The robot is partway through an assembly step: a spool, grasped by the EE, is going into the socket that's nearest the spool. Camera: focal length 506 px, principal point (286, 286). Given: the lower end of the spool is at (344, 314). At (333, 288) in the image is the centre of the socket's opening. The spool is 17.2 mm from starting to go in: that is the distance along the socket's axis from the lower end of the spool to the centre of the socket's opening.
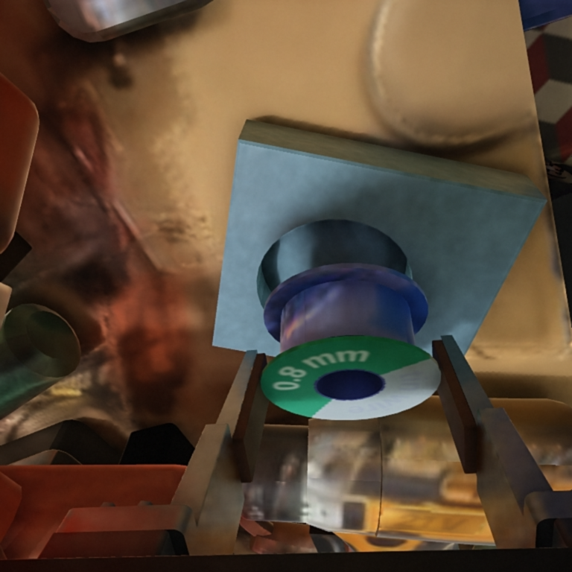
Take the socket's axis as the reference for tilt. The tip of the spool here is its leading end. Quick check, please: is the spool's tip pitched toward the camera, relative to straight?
Yes

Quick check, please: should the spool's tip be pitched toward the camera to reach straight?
No

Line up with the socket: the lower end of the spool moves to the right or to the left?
left

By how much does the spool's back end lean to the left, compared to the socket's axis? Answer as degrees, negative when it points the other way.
-1

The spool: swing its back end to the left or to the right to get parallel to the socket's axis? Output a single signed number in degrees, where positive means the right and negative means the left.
-1
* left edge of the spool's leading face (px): (264, 318)
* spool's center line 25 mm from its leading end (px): (349, 379)
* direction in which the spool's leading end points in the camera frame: [0.01, -0.80, 0.60]
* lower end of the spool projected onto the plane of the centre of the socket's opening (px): (343, 285)
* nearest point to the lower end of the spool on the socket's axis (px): (334, 316)
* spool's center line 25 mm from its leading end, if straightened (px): (346, 364)
